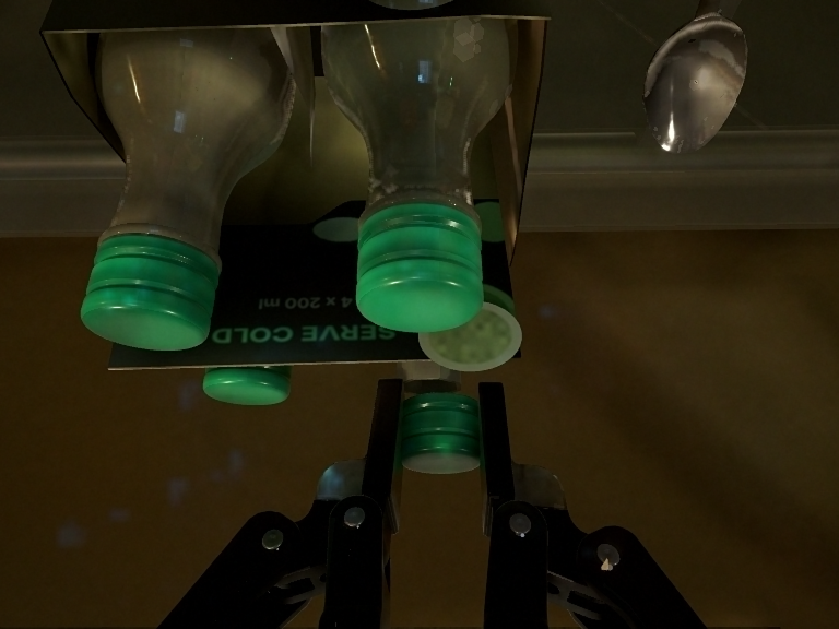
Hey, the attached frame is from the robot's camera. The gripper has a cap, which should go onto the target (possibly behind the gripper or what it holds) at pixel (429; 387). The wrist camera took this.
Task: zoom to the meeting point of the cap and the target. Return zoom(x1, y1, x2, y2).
zoom(350, 320, 520, 490)
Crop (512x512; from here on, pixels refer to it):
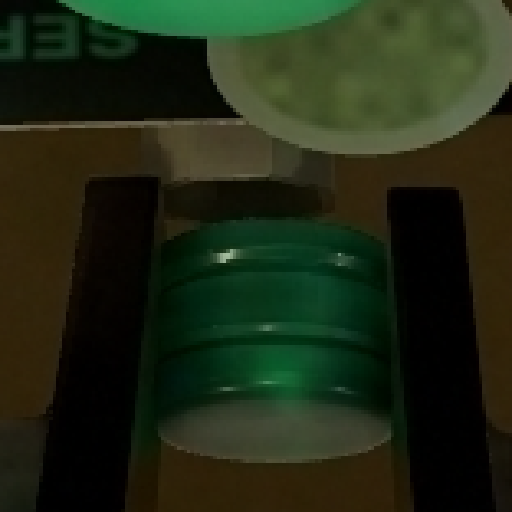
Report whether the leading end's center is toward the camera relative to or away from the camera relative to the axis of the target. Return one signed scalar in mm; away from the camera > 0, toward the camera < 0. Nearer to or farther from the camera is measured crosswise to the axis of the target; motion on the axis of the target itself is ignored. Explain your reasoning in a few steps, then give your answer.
Leading end at [273, 263], target at [239, 203]
Gap along the axis ≈ 5.1 mm
Pushed straight on, it lands at [273, 214]
Its miss has a component of 11.5 px away from the camera
Scale that way ≈ 2.77 px/mm
Offset = 11.5 / 2.77 = 4.2 mm
=> +4.2
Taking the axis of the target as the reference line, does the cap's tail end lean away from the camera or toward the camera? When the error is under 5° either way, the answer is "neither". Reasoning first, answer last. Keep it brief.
If it were straight, the cap would be seen about 76° from end-on
It's seen about 69° from end-on
Its tail end leans 76 - 69 = 7° toward the camera, so its leading end points away from the camera
=> toward
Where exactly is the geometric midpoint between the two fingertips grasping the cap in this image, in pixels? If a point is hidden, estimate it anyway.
[276, 240]
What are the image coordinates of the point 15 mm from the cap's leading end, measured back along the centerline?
[272, 409]
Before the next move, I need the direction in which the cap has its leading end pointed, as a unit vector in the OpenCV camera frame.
[0.03, -0.85, 0.52]
